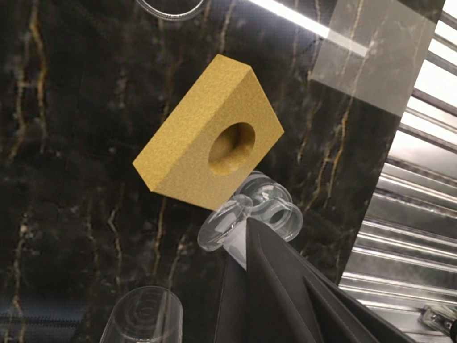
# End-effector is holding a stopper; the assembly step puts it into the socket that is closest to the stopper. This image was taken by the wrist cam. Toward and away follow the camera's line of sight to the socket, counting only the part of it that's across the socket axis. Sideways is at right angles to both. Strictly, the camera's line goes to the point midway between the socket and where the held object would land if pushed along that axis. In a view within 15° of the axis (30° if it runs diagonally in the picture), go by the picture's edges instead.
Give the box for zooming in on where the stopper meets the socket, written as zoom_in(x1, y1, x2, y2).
zoom_in(60, 90, 300, 330)
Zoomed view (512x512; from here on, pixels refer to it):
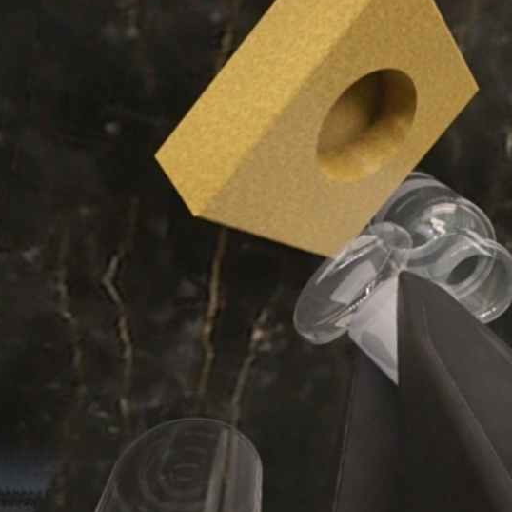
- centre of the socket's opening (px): x=369, y=128
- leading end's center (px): x=348, y=275
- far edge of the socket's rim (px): x=391, y=157
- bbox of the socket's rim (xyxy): [316, 68, 417, 182]
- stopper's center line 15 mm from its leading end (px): x=388, y=316
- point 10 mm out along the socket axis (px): x=391, y=145
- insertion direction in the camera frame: [-0.61, -0.55, 0.57]
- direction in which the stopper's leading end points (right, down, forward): [-0.67, -0.56, 0.48]
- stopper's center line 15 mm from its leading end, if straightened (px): x=385, y=316
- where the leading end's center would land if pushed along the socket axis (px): x=289, y=208
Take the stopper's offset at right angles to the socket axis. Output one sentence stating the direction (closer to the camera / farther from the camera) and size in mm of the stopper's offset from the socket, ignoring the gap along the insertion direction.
The stopper is 1.7 mm closer to the camera.
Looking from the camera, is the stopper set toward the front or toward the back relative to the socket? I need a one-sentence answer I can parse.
It is set toward the front.
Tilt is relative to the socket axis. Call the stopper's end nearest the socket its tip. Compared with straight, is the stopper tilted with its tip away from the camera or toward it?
It's tilted with its tip toward the camera.
